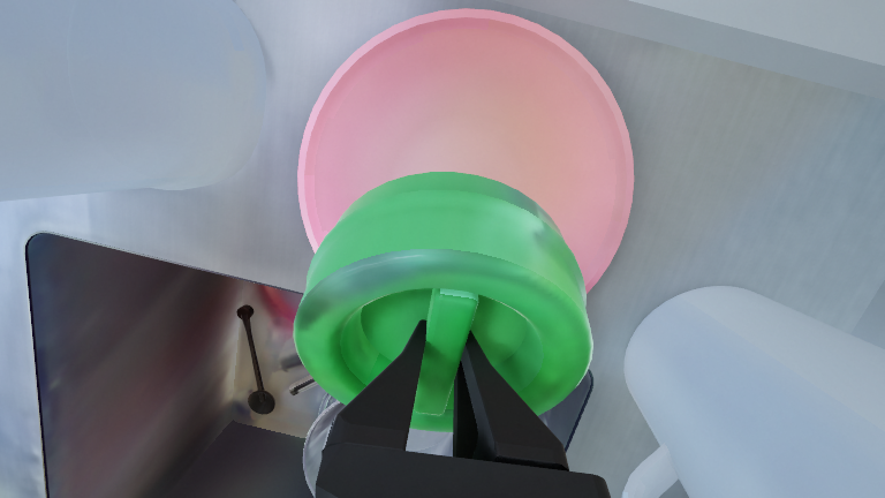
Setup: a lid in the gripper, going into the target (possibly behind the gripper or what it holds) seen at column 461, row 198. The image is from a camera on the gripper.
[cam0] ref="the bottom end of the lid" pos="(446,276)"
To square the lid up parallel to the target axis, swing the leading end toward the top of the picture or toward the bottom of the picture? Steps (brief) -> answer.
Leading end at (446,276)
50 mm back along its center line: (440,356)
If it were straight, that would be at (440,319)
The difference has a component of 42.6 px toward the bottom of the picture
At about 2.15 px/mm, that's 42.6 / 2.15 = 19.8 mm
Its tail end leans asin(19.8 / 50) = 23° that way, so its leading end points toward the top of the picture
Final answer: Down
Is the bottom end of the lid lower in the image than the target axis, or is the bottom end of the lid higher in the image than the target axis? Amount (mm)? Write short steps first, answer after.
Leading end at (446,276), target at (461,198)
Gap along the axis ≈ 33.6 mm
Pushed straight in, it lands at (449,257)
Its miss has a component of 58.8 px toward the bottom of the picture
Scale that way ≈ 1.62 px/mm
Offset = 58.8 / 1.62 = 36.3 mm
Final answer: Lower, 36.3 mm
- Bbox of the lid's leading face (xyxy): [329, 171, 567, 346]
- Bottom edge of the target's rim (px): (459,341)
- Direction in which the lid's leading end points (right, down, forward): [0.06, -0.64, 0.77]
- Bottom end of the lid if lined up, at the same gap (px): (460,208)
